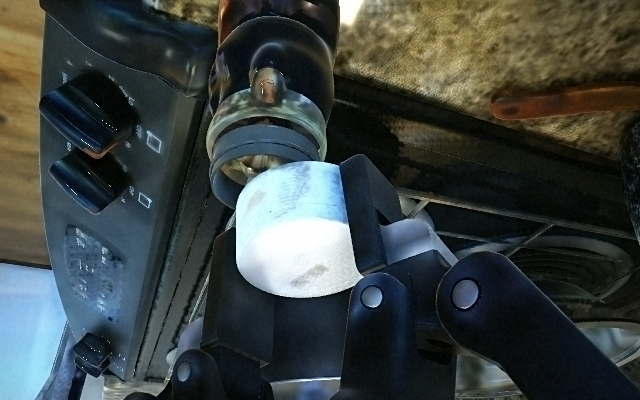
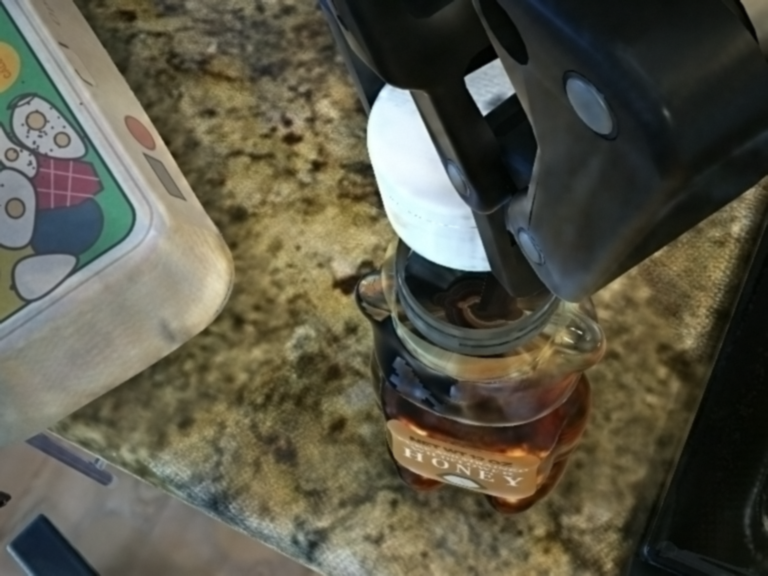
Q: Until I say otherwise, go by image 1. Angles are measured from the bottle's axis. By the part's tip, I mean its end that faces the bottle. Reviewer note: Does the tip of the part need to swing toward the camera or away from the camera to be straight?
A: The tip needs to swing 6.9° toward the camera.
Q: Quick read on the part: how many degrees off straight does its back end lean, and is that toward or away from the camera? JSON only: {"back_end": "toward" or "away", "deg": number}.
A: {"back_end": "toward", "deg": 6.9}
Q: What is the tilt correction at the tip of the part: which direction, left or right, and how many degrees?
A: Right, 3.3°
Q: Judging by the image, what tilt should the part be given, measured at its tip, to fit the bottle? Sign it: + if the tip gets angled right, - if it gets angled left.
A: 3.3°
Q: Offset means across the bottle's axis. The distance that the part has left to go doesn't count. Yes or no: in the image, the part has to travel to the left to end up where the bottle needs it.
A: Yes
